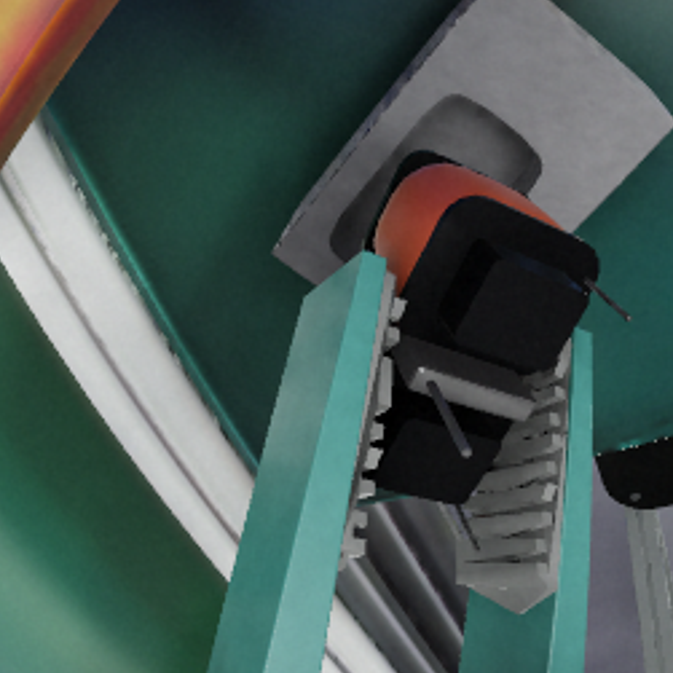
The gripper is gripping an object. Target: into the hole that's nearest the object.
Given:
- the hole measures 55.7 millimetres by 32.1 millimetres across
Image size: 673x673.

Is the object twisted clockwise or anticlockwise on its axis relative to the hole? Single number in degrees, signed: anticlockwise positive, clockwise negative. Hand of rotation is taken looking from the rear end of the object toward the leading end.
10.1
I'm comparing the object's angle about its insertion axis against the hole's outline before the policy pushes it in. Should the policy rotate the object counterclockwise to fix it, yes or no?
No.
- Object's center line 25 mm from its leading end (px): (454, 353)
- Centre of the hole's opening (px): (432, 206)
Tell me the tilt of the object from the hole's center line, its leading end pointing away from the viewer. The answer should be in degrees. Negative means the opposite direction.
8.4
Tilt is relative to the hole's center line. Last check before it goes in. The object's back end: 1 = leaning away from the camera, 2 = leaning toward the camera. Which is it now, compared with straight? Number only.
2
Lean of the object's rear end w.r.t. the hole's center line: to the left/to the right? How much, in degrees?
19.2 degrees right
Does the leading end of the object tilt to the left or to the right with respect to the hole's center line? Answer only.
Left
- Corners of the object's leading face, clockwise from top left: (411, 140), (538, 199), (419, 416), (294, 379)
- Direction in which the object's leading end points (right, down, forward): [-0.21, -0.34, 0.92]
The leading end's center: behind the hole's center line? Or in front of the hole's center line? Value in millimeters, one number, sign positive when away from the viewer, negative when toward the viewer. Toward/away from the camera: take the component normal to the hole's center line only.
-0.1
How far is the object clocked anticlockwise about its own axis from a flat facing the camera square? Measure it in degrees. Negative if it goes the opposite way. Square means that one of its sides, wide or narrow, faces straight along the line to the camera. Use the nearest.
34.7
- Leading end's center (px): (415, 290)
